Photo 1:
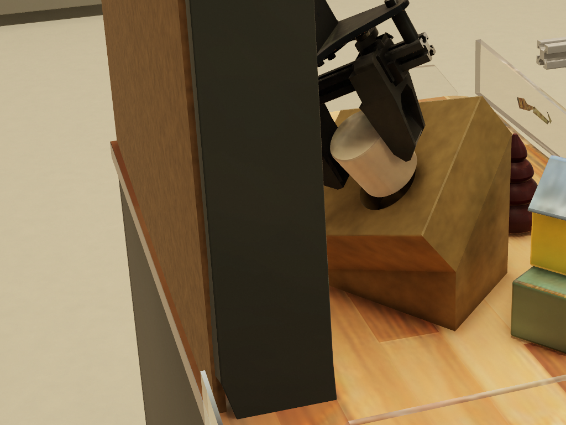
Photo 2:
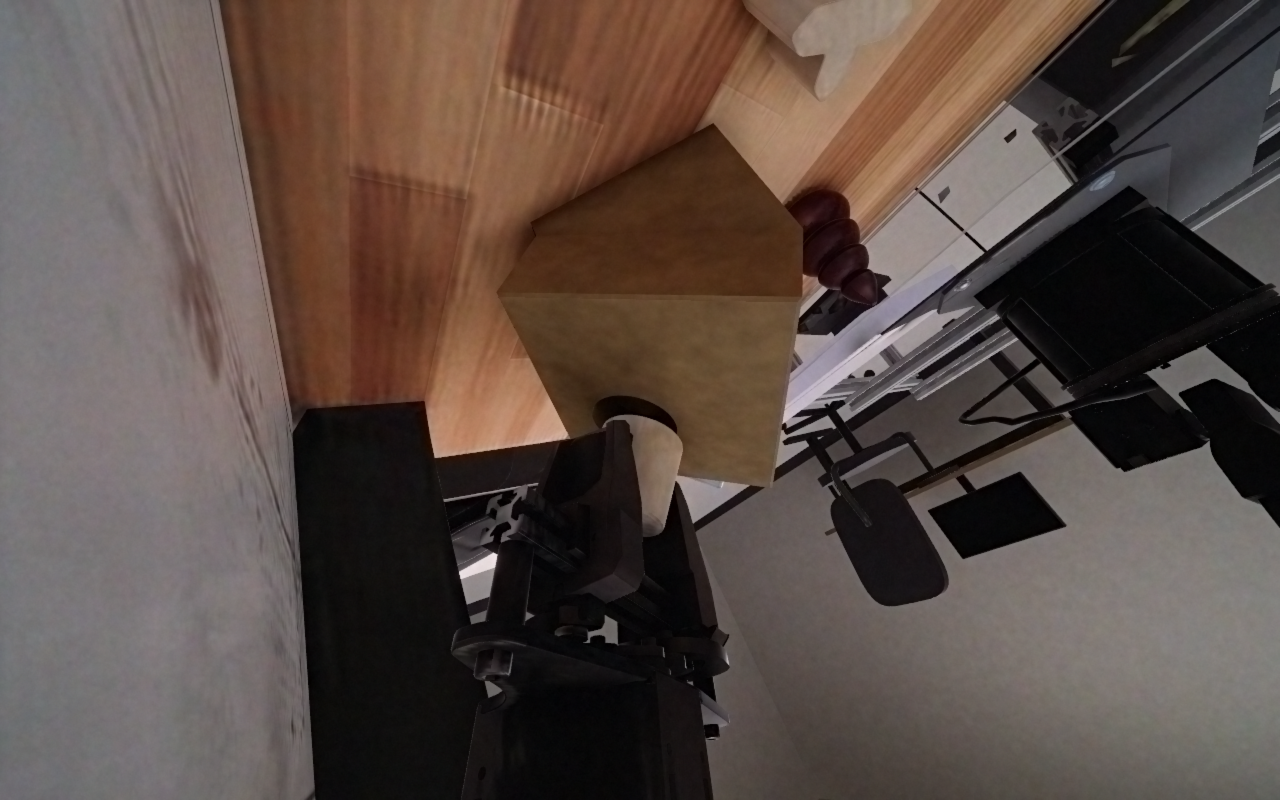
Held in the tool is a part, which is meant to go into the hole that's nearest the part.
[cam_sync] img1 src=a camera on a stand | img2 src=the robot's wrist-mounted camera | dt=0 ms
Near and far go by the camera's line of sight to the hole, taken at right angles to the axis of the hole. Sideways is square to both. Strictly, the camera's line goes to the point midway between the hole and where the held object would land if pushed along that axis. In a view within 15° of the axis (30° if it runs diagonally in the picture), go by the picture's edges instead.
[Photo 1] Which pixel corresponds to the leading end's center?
[390, 172]

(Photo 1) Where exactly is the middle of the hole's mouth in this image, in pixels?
[387, 182]

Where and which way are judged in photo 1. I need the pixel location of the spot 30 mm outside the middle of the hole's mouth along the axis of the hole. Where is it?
[351, 144]

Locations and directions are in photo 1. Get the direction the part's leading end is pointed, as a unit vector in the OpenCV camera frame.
[0.58, 0.55, 0.60]

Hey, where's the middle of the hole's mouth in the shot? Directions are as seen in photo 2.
[634, 423]

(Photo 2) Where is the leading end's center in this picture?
[642, 438]

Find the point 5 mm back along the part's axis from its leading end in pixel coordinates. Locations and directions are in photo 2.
[638, 450]

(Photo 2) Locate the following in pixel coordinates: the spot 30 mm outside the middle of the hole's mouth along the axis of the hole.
[610, 501]

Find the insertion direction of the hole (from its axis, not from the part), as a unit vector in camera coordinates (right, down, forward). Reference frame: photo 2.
[0.24, -0.77, 0.59]

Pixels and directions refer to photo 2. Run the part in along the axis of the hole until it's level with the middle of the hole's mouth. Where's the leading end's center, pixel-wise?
[645, 429]

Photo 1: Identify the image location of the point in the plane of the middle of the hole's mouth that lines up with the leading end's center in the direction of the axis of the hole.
[395, 176]

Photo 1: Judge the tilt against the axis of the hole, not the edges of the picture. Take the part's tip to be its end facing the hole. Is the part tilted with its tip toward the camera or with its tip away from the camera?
It's tilted 2° with its tip away from the camera.

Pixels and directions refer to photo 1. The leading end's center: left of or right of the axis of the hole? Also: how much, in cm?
0.5 cm right

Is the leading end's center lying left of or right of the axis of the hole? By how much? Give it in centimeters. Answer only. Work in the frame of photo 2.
0.4 cm right
